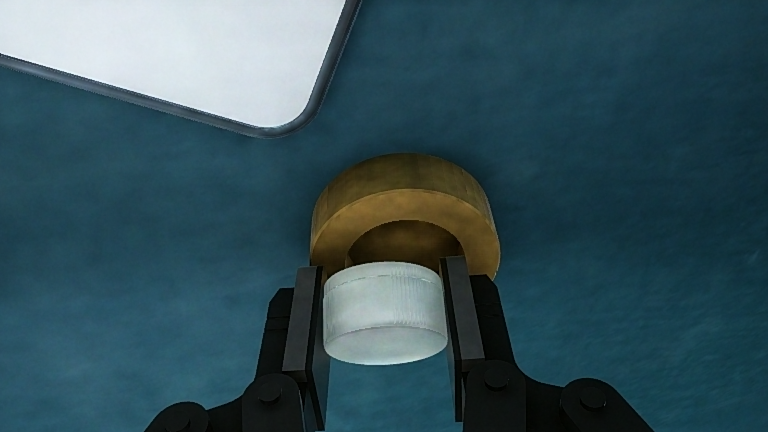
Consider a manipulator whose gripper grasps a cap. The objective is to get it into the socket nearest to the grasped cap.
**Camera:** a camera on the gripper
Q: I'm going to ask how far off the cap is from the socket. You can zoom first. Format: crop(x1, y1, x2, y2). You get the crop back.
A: crop(280, 120, 550, 390)
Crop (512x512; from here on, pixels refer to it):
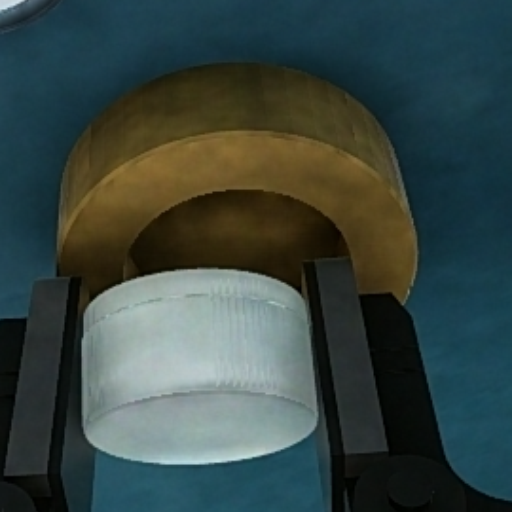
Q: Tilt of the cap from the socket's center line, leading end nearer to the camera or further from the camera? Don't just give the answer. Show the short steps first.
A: Leading end at (194, 314)
10 mm back along its center line: (198, 384)
If it were straight, that would be at (197, 370)
The difference has a component of 17.9 px further from the camera
At about 5.01 px/mm, that's 17.9 / 5.01 = 3.6 mm
Its tail end leans asin(3.6 / 10) = 21° that way, so its leading end points nearer to the camera
Answer: Nearer
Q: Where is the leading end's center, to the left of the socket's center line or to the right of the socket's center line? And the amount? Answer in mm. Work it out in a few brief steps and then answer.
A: Leading end at (194, 314), socket at (237, 276)
Gap along the axis ≈ 7.5 mm
Pushed straight in, it lands at (192, 276)
Its miss has a component of 44.7 px to the left
Scale that way ≈ 7.03 px/mm
Offset = 44.7 / 7.03 = 6.4 mm
Answer: Left, 6.4 mm
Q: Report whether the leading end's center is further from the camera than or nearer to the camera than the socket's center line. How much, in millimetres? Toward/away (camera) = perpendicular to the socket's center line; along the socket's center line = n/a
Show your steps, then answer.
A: Leading end at (194, 314), socket at (237, 276)
Gap along the axis ≈ 7.5 mm
Pushed straight in, it lands at (192, 276)
Its miss has a component of 2.7 px nearer to the camera
Scale that way ≈ 5.02 px/mm
Offset = 2.7 / 5.02 = 0.5 mm
Answer: Nearer, 0.5 mm
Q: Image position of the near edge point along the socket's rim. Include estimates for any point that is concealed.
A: (232, 189)
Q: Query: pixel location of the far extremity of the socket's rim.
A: (242, 352)
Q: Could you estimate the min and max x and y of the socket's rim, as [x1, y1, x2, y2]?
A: [123, 189, 351, 353]
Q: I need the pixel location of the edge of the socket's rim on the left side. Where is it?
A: (123, 284)
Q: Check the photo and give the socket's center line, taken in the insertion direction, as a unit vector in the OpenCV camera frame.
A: [-0.04, -0.64, 0.76]
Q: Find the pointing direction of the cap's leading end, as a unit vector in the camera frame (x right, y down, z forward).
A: [-0.05, -0.87, 0.48]
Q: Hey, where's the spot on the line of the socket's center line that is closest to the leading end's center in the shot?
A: (241, 314)
